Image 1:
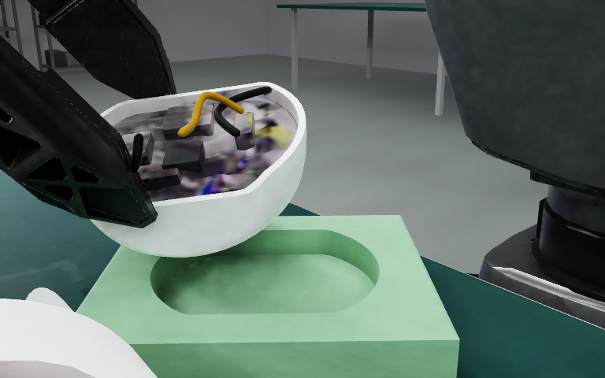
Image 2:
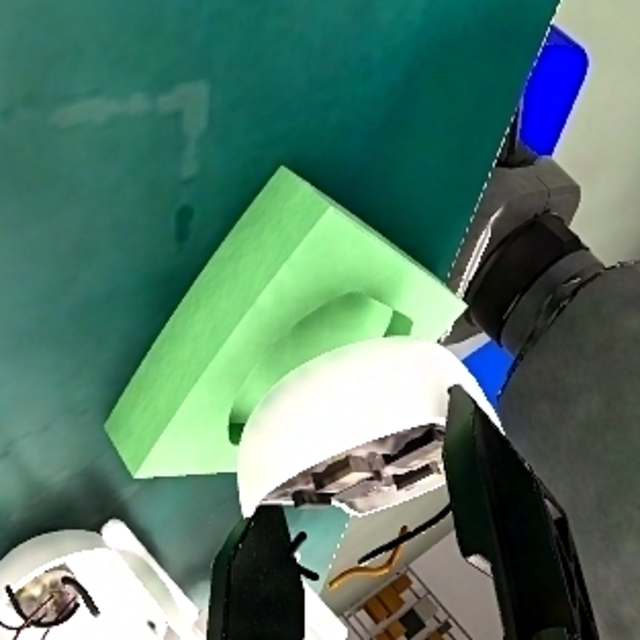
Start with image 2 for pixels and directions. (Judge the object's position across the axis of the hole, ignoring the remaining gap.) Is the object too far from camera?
No
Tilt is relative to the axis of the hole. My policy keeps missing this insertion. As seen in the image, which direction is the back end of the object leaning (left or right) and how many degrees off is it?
Left, 20 degrees
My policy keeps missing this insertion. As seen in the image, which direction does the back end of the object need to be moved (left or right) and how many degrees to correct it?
Right, 20 degrees
